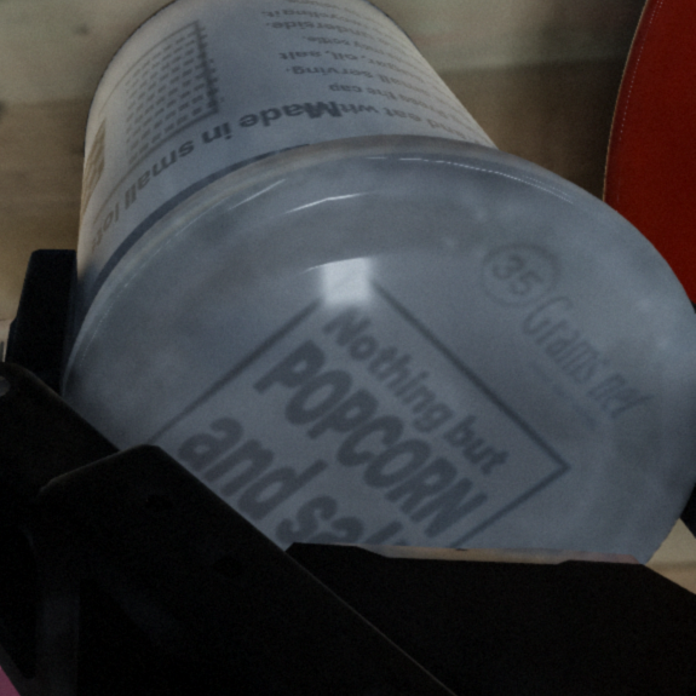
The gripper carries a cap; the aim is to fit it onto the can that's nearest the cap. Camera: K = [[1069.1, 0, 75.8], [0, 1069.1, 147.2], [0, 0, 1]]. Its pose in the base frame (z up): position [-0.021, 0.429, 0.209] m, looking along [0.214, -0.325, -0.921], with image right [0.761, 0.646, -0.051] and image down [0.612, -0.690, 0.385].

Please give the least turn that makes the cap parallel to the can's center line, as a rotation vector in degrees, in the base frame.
[1, 0, 0]
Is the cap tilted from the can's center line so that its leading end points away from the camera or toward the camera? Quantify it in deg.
away, 0.7°
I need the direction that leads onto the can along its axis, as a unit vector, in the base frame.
[0.00, 0.00, -1.00]
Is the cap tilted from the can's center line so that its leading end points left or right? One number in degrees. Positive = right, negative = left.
-0.8
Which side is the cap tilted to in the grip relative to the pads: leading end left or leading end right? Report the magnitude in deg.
left, 0.4°
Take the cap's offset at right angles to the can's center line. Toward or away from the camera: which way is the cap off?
Toward the camera
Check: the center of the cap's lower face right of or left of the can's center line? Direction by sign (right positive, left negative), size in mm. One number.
3.0
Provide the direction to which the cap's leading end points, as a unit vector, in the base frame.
[0.00, -0.02, -1.00]
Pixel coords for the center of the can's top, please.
[333, 388]
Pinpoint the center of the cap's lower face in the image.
[365, 415]
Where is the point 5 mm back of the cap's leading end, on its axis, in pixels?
[373, 439]
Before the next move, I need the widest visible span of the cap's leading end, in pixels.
619 px
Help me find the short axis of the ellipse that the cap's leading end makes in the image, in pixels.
506 px
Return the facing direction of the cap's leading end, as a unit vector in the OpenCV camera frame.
[0.04, -0.37, 0.93]
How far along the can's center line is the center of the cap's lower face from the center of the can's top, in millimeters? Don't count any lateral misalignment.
11.3 mm
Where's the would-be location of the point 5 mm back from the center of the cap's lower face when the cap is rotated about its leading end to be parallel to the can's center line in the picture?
[373, 440]
